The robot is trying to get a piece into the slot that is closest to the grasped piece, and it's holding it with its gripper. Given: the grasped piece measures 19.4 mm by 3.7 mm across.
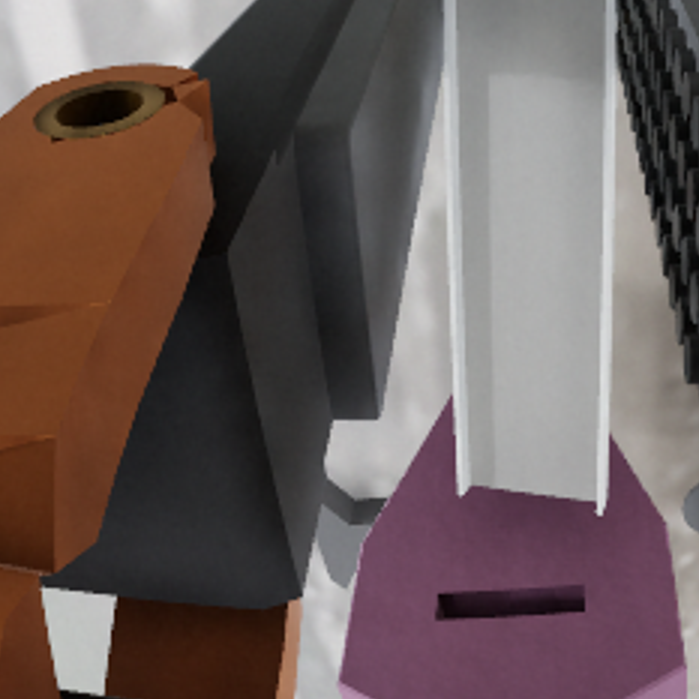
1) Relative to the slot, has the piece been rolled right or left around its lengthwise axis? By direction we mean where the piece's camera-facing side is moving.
Left

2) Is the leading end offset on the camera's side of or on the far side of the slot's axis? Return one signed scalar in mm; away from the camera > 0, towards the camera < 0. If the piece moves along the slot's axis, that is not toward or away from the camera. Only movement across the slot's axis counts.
4.5

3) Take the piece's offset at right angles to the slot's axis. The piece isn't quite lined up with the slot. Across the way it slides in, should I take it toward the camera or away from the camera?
toward

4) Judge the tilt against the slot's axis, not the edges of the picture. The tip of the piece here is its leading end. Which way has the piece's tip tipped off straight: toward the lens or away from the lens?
Toward the lens, by 10°.

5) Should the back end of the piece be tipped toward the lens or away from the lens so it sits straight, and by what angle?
Toward the lens, 10°

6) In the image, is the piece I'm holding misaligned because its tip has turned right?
No

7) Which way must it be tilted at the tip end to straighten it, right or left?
right

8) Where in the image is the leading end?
(532, 497)

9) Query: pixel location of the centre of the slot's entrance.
(510, 603)

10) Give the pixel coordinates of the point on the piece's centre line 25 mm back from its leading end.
(531, 328)

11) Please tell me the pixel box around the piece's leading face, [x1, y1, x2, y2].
[458, 480, 607, 514]

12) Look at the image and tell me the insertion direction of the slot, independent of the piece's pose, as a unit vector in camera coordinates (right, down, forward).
[0.10, 0.89, 0.44]

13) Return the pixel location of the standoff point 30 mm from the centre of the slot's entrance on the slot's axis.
(479, 447)

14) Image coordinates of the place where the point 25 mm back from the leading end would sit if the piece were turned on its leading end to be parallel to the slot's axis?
(509, 349)

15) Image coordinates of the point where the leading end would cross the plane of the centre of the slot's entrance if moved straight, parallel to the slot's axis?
(544, 573)
